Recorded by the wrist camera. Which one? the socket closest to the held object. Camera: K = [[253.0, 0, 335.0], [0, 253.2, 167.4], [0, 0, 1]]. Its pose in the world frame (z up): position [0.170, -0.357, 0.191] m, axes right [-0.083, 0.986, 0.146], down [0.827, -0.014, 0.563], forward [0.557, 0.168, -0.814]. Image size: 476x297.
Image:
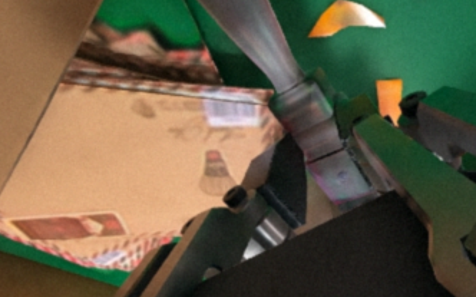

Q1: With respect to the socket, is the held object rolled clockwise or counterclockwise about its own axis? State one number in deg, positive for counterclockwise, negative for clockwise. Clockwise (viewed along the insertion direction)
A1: -14.9

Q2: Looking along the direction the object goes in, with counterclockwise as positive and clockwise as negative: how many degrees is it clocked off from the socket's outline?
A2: -14.9°
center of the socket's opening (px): [363, 182]

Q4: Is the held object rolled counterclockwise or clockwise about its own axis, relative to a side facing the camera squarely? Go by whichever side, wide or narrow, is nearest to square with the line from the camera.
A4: clockwise

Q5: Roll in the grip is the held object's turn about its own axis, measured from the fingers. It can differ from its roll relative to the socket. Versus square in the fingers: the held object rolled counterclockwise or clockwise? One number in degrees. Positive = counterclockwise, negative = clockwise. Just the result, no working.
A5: -13.3

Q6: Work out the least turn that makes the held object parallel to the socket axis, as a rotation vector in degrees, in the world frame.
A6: [-2, 3, 0]
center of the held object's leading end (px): [360, 184]

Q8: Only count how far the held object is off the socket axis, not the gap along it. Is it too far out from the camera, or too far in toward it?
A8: Too far in toward the camera, 2 mm.

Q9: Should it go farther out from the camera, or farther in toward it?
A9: Farther out from the camera, 2 mm.

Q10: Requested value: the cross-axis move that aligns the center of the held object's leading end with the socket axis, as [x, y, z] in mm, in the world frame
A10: [-1.1, 1.6, -2.5]
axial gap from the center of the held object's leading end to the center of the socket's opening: 0.2 cm

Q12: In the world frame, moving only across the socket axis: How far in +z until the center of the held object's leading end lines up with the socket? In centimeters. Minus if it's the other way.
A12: -0.3
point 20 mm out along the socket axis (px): [347, 158]

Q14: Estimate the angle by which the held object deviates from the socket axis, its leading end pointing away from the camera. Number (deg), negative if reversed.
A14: -3.3

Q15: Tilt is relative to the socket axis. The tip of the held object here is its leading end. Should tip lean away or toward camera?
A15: away
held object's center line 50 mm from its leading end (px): [312, 113]

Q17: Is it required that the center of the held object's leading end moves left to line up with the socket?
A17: no

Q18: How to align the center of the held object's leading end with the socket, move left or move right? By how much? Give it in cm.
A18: right, 0.2 cm
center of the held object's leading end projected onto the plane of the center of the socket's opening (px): [361, 186]
